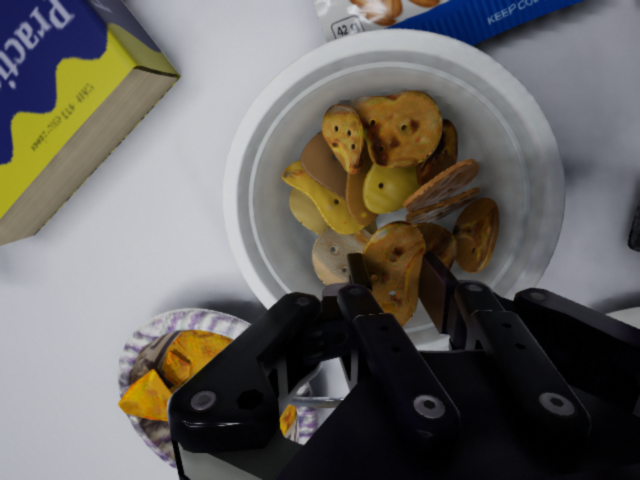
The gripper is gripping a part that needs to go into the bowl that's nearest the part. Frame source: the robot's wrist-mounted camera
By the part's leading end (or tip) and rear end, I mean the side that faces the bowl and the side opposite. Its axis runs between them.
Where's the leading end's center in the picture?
(388, 277)
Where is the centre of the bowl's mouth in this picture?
(377, 216)
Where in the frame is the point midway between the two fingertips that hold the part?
(387, 269)
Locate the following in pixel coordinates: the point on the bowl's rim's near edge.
(393, 48)
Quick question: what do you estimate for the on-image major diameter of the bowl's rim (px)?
310
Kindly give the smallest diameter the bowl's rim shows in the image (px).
298
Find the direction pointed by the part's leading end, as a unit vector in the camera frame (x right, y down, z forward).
[0.09, -0.37, 0.93]
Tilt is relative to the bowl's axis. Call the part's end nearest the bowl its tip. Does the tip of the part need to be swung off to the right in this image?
Yes.
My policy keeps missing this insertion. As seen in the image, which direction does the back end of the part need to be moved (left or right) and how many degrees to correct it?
Left, 7 degrees
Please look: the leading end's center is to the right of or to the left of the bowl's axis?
Right
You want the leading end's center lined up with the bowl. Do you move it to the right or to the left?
Left
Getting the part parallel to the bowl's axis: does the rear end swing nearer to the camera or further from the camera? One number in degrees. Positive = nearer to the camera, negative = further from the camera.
5
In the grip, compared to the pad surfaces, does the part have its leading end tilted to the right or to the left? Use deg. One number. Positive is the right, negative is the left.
6
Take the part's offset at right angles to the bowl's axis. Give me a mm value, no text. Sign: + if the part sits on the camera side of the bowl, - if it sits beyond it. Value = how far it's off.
-28
